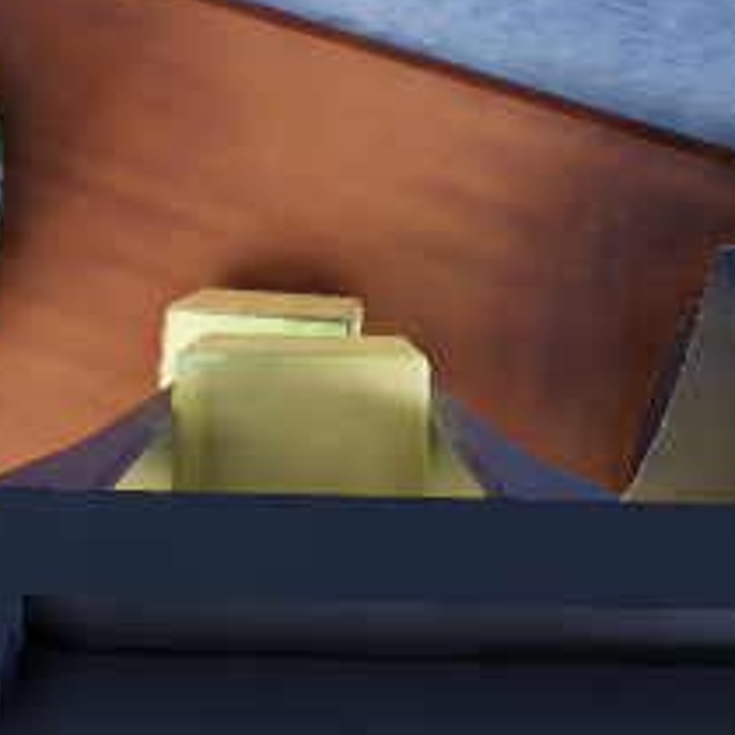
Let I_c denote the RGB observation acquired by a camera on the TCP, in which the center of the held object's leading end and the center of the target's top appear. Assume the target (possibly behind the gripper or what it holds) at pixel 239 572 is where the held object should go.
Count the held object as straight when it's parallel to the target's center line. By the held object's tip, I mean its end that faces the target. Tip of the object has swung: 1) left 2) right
1

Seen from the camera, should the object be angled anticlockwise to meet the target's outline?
No

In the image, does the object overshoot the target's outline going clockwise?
No.

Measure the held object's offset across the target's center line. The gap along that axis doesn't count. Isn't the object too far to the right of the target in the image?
Yes

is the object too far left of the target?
no

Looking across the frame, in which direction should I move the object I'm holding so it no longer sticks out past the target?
To the left.

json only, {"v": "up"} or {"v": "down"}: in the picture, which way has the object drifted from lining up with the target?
{"v": "up"}

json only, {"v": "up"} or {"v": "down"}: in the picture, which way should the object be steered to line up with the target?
{"v": "down"}

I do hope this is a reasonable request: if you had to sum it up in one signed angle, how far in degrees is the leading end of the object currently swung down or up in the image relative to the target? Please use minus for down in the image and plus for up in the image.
-3°
